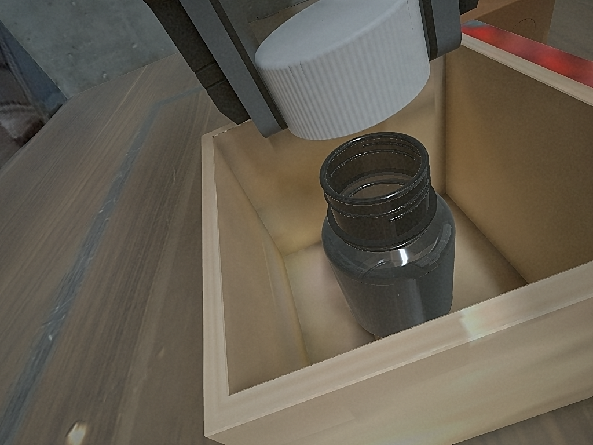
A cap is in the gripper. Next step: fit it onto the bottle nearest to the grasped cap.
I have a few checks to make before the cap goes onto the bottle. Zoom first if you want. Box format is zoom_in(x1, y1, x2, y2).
zoom_in(270, 0, 560, 290)
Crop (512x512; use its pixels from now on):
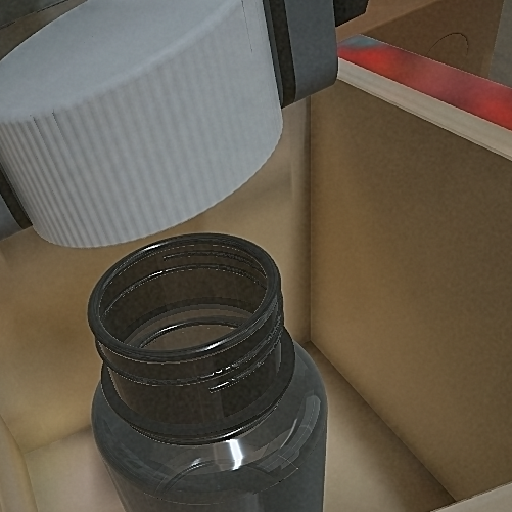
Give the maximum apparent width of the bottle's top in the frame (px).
201
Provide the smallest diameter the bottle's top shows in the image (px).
121
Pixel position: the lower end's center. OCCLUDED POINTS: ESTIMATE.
(146, 165)
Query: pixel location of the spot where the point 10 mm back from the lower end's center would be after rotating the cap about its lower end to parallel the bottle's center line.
(131, 95)
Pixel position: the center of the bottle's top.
(177, 288)
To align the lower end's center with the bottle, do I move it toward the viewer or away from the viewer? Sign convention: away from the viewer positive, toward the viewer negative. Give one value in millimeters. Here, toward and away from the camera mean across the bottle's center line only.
0
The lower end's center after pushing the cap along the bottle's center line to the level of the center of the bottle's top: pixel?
(172, 290)
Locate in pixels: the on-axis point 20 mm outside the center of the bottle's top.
(156, 181)
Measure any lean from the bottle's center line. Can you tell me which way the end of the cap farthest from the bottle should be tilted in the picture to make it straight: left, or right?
Right
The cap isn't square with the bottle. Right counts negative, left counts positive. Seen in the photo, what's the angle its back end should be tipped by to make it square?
-7°
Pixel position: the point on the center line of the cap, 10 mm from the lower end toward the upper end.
(122, 98)
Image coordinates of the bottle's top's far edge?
(166, 235)
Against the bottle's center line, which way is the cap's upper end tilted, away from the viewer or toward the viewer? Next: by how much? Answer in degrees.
1° away
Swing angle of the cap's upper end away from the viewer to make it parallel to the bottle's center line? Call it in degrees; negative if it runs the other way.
-1
